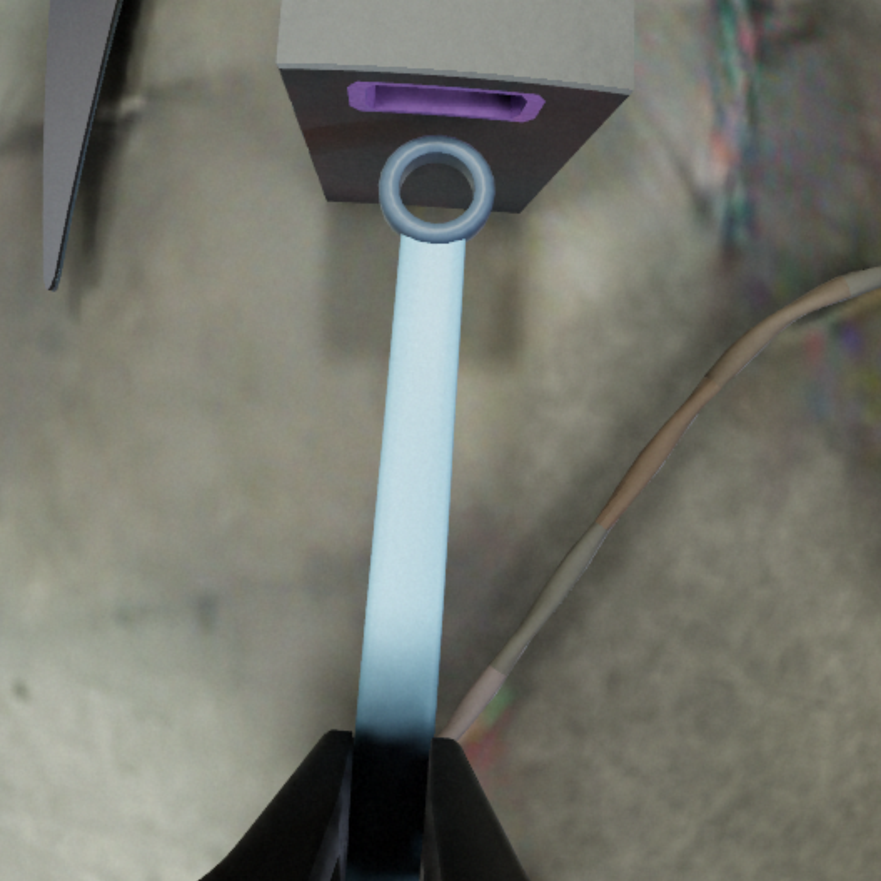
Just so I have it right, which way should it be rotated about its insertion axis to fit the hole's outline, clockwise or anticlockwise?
Clockwise

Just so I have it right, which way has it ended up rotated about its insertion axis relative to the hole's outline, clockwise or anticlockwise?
Anticlockwise

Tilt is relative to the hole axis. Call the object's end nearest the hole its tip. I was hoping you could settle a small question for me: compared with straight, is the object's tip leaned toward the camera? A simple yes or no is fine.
No

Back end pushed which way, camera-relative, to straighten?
Away from the camera.

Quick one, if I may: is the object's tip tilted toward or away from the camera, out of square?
Away

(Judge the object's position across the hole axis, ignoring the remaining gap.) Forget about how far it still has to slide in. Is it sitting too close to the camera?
No
